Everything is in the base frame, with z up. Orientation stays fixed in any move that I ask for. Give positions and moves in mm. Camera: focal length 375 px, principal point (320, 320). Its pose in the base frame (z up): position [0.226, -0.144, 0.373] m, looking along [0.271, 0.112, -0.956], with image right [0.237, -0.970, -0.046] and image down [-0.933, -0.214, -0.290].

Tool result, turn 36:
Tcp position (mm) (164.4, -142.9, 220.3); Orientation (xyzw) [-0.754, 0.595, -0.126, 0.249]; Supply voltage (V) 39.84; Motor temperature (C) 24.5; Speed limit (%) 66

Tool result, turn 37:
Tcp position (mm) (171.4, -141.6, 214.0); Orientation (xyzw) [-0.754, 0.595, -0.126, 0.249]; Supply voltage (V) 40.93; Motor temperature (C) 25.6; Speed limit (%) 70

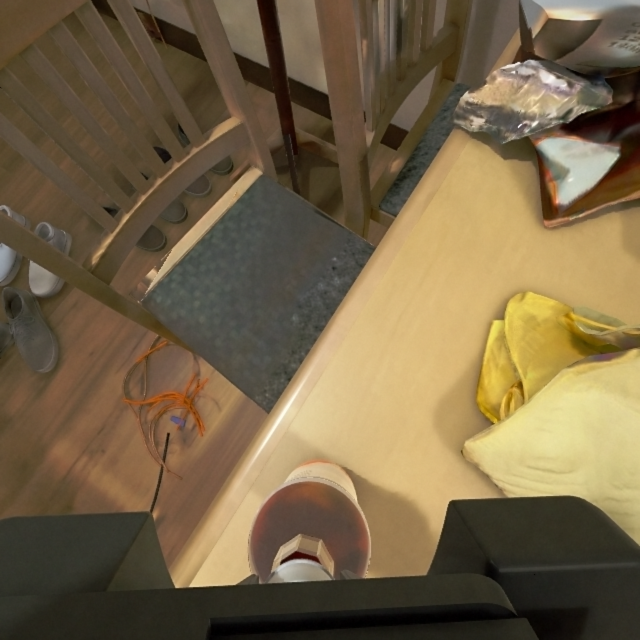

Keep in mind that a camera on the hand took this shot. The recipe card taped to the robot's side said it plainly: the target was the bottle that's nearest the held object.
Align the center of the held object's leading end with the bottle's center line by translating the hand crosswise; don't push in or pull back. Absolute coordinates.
(177.6, -139.6, 214.0)
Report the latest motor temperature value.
25.6 C
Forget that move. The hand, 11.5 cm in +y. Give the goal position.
(171.4, -26.6, 214.0)
